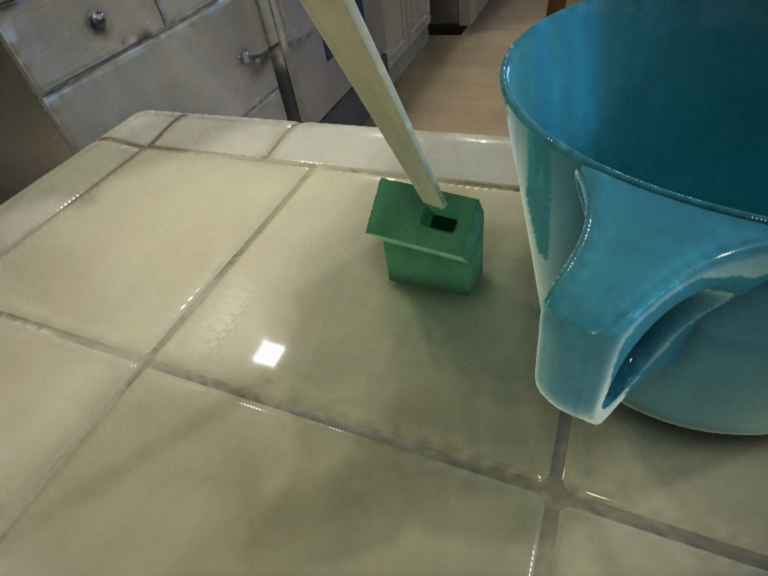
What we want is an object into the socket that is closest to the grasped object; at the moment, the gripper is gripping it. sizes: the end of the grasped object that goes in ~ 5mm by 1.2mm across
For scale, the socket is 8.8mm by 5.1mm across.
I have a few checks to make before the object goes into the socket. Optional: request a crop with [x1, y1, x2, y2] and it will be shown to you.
[400, 130, 530, 260]
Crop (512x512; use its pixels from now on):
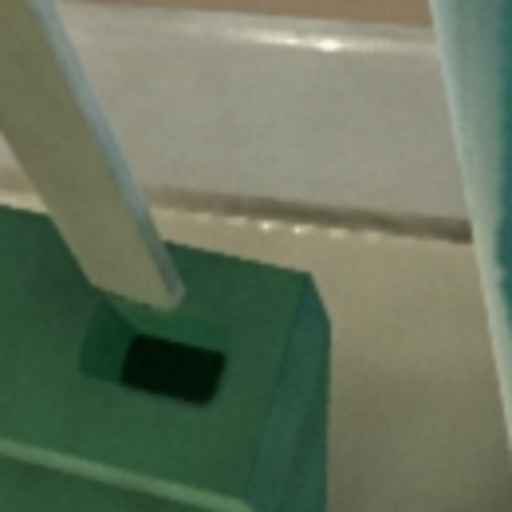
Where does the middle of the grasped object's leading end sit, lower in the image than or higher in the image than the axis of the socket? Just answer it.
lower
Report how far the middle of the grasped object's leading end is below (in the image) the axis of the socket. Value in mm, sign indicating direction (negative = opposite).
0.6
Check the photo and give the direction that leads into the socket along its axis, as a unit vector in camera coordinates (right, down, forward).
[0.27, 0.04, 0.96]
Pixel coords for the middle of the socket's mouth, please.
(153, 350)
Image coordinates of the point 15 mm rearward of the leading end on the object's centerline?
(81, 186)
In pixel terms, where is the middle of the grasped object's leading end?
(138, 288)
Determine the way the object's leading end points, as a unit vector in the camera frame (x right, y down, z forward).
[0.26, 0.12, 0.96]
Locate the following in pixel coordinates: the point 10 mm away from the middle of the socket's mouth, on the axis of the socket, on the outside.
(124, 319)
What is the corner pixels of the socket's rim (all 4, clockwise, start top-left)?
(96, 294), (234, 326), (211, 407), (74, 373)
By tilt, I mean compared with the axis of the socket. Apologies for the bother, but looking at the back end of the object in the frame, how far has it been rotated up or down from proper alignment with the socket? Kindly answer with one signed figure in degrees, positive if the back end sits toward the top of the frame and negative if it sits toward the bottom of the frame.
+5°
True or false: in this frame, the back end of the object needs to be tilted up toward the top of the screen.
False
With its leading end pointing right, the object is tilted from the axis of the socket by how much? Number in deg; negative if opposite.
-1
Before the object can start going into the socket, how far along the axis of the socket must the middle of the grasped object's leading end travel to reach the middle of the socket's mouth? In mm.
Unclear when looking along the axis: probably 11 to 24 mm. A side view would settle it.
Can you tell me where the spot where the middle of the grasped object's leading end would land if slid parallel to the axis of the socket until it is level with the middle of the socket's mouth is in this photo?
(197, 358)
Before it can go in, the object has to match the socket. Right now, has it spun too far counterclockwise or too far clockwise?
clockwise
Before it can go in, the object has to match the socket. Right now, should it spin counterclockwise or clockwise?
counterclockwise
